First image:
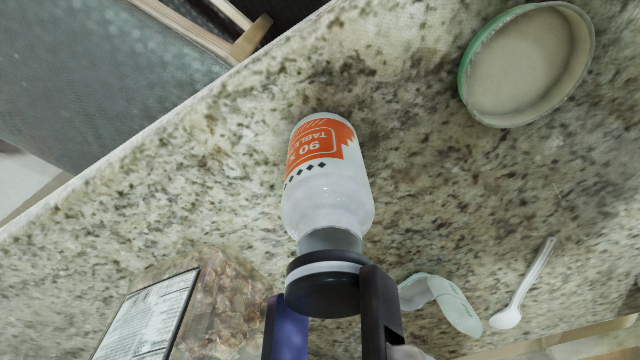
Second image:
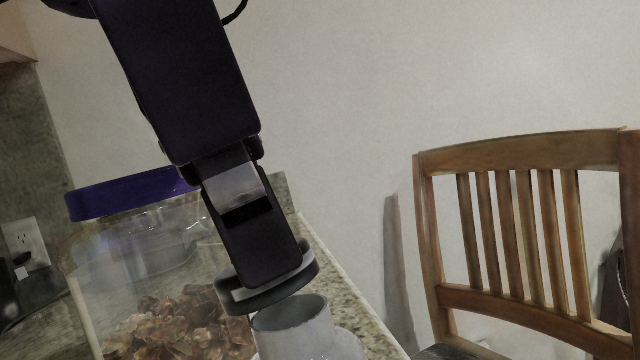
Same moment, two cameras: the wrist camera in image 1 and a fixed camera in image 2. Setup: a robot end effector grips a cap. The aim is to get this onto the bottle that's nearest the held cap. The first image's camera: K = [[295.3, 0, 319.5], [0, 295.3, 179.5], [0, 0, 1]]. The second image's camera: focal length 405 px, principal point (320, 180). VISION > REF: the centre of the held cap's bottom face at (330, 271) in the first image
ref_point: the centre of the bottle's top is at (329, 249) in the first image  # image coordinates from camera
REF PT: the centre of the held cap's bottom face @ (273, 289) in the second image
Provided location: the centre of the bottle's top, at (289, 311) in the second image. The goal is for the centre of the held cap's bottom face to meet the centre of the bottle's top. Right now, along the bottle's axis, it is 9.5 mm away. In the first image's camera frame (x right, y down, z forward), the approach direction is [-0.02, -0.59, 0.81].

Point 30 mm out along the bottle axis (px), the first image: (333, 309)
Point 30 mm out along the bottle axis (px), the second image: (268, 239)
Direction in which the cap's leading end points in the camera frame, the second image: [0.40, 0.91, 0.04]
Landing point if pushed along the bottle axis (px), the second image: (280, 311)
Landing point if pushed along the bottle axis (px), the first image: (329, 255)
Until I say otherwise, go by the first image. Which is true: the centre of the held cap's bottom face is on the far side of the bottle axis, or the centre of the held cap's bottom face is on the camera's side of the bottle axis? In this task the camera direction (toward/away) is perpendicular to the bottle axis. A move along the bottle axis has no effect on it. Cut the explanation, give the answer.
Far side
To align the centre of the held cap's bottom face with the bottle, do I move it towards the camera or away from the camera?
Towards
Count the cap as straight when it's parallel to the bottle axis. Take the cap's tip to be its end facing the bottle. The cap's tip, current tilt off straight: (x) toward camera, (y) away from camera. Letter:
x
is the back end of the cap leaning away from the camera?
yes
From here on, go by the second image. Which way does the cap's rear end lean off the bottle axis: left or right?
Left
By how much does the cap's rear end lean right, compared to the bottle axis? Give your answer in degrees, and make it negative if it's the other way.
-8
